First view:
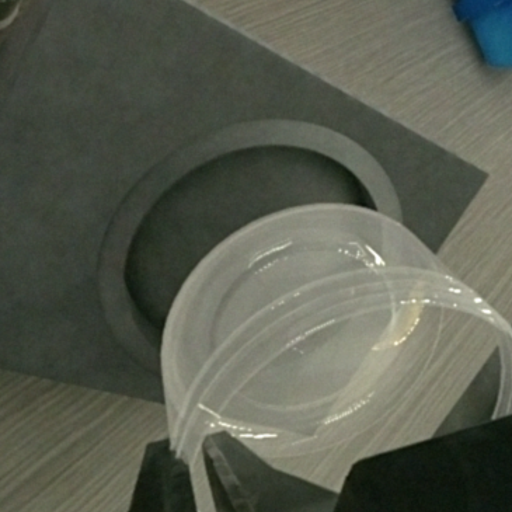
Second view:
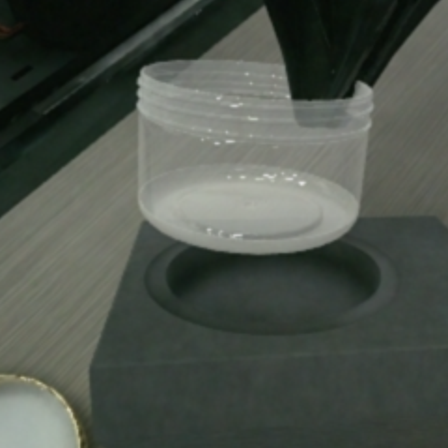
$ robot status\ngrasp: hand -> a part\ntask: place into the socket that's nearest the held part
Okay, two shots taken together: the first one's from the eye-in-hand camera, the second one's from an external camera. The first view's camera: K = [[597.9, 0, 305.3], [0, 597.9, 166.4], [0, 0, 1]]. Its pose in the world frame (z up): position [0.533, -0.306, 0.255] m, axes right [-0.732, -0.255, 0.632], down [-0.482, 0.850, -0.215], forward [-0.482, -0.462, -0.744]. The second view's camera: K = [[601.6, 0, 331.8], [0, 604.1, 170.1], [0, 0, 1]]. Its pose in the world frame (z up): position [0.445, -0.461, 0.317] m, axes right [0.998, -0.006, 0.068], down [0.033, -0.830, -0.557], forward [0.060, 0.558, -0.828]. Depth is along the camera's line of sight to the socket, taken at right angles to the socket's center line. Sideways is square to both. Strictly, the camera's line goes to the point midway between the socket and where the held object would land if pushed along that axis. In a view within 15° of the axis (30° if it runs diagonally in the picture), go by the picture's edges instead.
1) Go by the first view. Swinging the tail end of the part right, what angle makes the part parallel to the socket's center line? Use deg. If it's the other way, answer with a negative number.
0
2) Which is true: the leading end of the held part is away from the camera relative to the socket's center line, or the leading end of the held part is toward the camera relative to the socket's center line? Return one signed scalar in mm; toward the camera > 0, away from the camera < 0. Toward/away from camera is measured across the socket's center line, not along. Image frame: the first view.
-9.2
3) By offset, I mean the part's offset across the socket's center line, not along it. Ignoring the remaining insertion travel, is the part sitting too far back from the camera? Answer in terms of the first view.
Yes.
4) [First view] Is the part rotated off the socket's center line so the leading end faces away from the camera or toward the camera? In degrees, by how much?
away, 3°
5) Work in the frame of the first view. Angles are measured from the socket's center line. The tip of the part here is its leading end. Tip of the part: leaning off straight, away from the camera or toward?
Away
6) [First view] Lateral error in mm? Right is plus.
4.1 mm
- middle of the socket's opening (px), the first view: x=261, y=268
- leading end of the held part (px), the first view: x=304, y=325
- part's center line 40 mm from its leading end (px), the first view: x=354, y=426
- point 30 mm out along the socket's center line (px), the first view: x=289, y=327
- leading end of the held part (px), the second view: x=250, y=214
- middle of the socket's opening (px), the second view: x=275, y=268
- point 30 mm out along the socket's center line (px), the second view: x=277, y=195
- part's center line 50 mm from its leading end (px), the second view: x=259, y=83
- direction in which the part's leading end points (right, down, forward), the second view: [-0.10, 0.95, 0.29]
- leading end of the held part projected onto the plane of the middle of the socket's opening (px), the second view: x=249, y=266
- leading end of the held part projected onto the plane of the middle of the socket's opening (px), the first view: x=283, y=283
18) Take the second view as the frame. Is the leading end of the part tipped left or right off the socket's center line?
left
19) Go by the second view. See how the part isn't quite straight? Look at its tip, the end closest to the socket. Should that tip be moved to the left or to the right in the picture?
Right
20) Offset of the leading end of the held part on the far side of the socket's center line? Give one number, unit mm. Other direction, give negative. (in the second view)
1.7
